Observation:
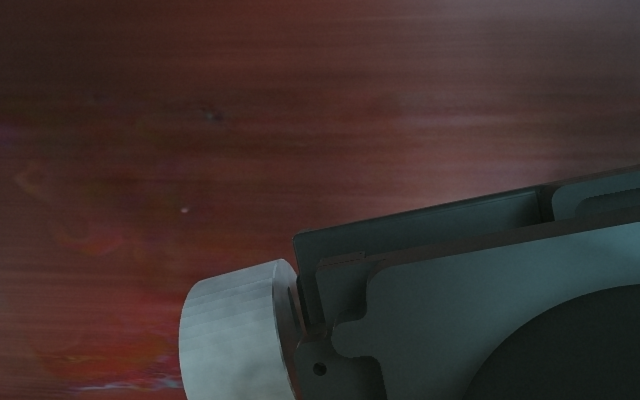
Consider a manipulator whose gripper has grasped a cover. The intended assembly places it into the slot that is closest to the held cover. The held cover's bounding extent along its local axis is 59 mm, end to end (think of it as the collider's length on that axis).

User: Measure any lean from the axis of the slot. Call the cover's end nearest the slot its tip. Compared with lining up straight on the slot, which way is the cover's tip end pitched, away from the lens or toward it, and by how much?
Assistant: Toward the lens, 9°
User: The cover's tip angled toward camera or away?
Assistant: toward
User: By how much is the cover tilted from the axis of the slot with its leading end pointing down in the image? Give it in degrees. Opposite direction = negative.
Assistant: -1
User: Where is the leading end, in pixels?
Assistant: (302, 316)
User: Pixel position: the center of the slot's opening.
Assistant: (299, 332)
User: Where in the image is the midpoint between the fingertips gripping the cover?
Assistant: (365, 296)
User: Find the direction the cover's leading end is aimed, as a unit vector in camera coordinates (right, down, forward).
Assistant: [-0.98, 0.22, -0.04]
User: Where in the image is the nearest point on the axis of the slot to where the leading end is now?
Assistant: (306, 330)
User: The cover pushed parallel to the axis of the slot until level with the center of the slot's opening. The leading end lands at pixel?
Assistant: (296, 317)
